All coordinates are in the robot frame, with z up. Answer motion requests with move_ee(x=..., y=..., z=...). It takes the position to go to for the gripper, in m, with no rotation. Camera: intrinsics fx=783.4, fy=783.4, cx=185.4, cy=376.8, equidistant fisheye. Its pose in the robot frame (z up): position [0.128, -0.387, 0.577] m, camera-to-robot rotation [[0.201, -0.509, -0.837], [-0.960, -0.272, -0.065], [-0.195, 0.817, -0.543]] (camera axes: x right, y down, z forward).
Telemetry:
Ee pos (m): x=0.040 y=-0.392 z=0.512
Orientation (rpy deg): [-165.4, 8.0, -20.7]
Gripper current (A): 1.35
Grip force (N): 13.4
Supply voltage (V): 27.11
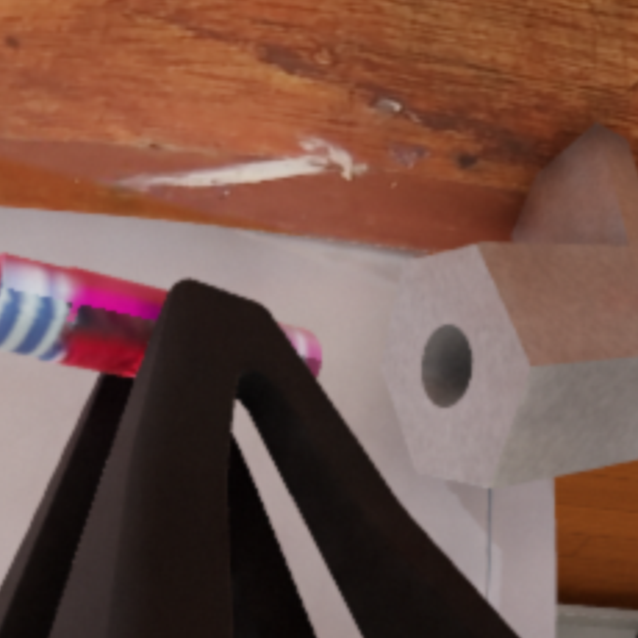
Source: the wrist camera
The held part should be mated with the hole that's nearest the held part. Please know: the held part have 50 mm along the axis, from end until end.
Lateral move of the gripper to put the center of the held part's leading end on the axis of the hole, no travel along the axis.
move_ee(x=0.036, y=-0.392, z=0.512)
